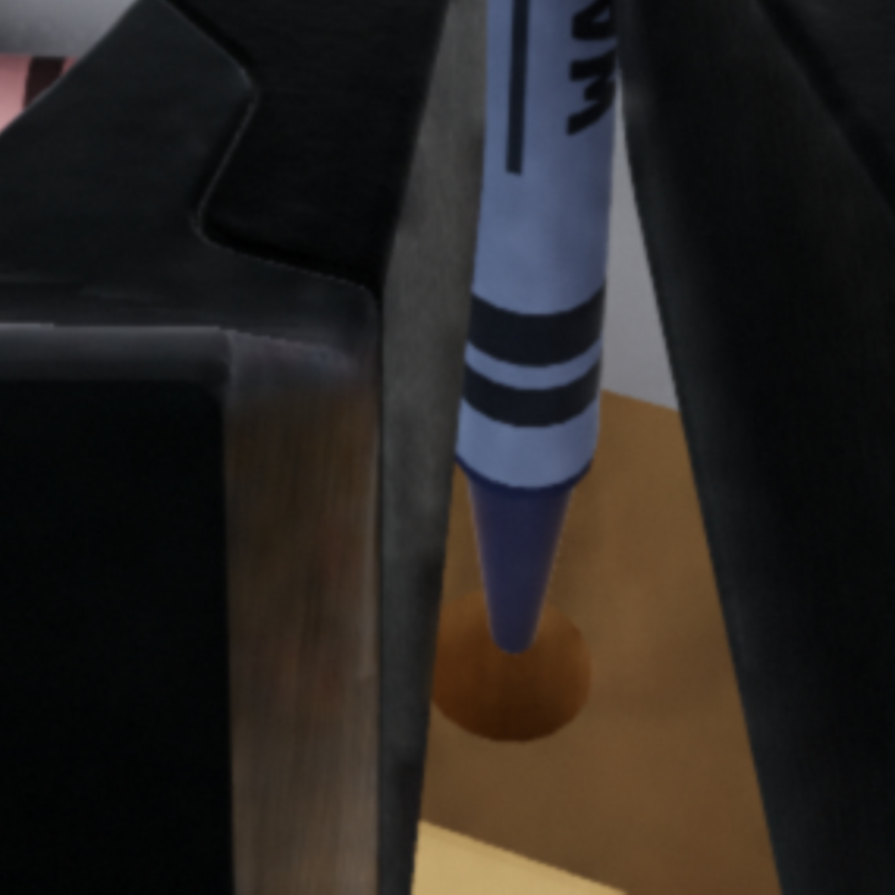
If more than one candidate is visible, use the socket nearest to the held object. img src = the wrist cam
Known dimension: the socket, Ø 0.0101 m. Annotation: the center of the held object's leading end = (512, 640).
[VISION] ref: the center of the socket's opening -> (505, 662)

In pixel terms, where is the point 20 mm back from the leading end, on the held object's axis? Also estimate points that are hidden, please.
(526, 344)
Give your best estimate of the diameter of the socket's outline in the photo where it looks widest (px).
177
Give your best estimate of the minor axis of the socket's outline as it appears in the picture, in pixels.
150
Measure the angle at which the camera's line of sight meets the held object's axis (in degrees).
43
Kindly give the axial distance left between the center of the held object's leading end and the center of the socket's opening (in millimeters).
4
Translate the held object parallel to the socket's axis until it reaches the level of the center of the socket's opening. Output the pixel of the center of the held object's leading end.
(510, 700)
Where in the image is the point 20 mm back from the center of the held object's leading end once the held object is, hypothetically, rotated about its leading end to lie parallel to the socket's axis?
(526, 344)
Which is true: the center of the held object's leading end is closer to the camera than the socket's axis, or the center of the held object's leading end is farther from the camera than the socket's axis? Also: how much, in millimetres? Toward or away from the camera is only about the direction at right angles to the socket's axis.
2 mm closer
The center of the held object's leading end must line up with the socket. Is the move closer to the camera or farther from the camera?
farther
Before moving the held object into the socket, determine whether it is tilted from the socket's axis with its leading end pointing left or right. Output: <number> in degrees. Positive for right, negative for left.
0
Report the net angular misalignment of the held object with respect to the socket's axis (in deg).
0
